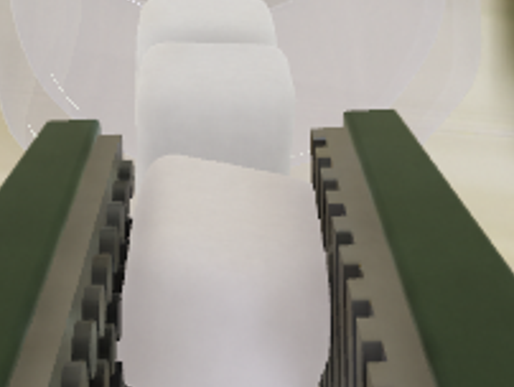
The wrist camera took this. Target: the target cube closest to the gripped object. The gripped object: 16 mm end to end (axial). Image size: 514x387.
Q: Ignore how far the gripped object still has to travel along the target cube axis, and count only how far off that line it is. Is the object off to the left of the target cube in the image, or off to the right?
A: It's off to the right.

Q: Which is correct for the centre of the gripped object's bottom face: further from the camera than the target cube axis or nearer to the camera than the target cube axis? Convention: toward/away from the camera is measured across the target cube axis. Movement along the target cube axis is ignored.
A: nearer

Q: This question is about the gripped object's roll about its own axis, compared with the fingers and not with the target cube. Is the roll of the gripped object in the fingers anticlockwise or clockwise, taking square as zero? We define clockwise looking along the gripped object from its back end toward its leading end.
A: clockwise

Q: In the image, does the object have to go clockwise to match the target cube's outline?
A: No.

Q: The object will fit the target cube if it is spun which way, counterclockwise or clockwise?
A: counterclockwise

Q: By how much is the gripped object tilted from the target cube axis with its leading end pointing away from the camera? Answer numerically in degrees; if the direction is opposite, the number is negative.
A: 1
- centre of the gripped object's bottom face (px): (226, 218)
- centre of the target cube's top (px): (215, 160)
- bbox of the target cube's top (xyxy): [139, 90, 294, 226]
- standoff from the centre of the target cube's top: 13.2 mm
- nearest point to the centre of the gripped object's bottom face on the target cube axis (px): (218, 239)
